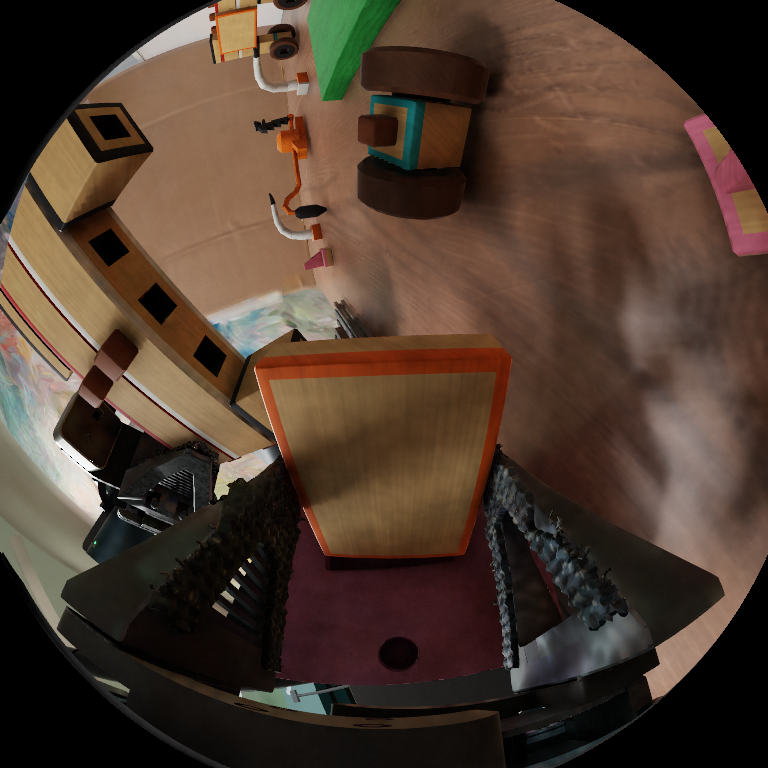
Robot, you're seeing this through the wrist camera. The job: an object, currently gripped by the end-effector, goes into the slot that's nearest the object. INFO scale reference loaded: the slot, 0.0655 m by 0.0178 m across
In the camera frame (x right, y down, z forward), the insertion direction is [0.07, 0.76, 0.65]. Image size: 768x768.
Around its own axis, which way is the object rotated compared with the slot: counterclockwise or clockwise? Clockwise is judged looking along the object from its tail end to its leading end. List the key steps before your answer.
Across its leading end, its midline runs from (326, 542) to (463, 541)
Matched to the slot, that would run from (326, 547) to (462, 536)
So it's rolled about 5° clockwise
Answer: clockwise

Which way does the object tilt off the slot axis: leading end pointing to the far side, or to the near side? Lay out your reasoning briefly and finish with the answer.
If it were straight, the object would be seen about 18° from end-on
It's seen about 29° from end-on
Its tail end leans 29 - 18 = 11° to the far side, so its leading end points to the near side
Answer: near side

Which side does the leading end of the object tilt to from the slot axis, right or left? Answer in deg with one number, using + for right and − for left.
-2
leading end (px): (394, 544)
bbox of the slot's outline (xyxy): [325, 528, 458, 570]
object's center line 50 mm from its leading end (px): (389, 473)
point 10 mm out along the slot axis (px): (389, 546)
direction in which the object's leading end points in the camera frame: [0.06, 0.87, 0.49]
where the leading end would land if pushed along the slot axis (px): (395, 551)
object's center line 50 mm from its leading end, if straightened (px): (387, 497)
